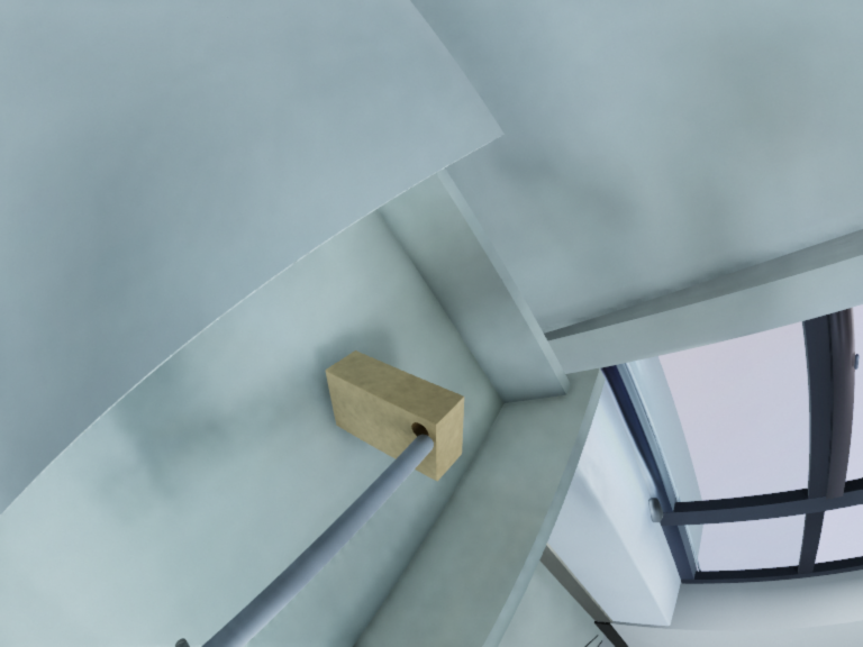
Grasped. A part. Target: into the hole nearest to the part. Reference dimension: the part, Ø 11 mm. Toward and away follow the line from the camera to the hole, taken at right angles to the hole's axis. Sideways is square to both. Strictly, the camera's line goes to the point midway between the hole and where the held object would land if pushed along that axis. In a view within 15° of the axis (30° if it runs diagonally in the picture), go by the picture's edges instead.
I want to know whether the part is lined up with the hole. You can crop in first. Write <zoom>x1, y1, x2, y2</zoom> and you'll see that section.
<zoom>380, 380, 500, 500</zoom>
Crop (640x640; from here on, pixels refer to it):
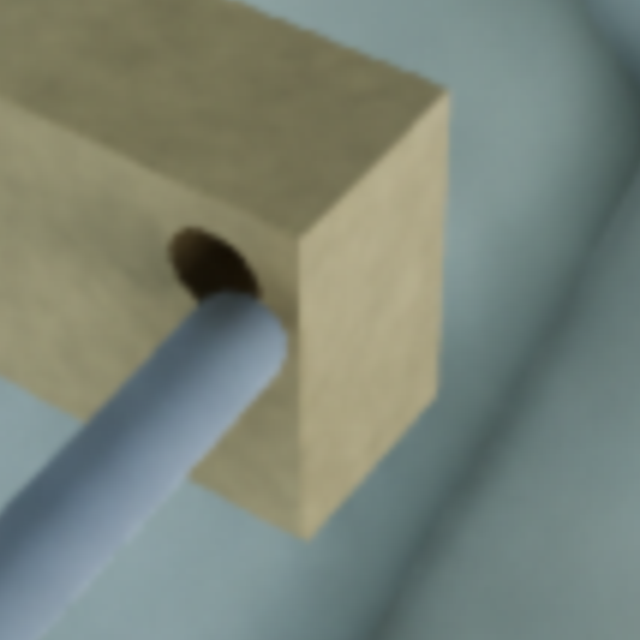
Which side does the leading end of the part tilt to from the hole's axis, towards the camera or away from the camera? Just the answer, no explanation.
away
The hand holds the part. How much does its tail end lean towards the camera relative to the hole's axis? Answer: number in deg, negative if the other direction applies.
5
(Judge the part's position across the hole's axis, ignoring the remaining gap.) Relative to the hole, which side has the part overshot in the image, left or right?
Right
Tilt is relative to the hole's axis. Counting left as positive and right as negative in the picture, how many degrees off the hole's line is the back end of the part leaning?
-2°
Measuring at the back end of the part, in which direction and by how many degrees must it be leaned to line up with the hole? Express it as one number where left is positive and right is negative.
+2°
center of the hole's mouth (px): x=214, y=274
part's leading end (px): x=249, y=325
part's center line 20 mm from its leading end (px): x=148, y=436
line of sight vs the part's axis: 51 degrees
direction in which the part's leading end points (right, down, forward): [0.51, -0.38, 0.77]
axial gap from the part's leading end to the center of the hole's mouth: 1.7 mm
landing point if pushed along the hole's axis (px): x=258, y=316
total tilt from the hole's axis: 5 degrees
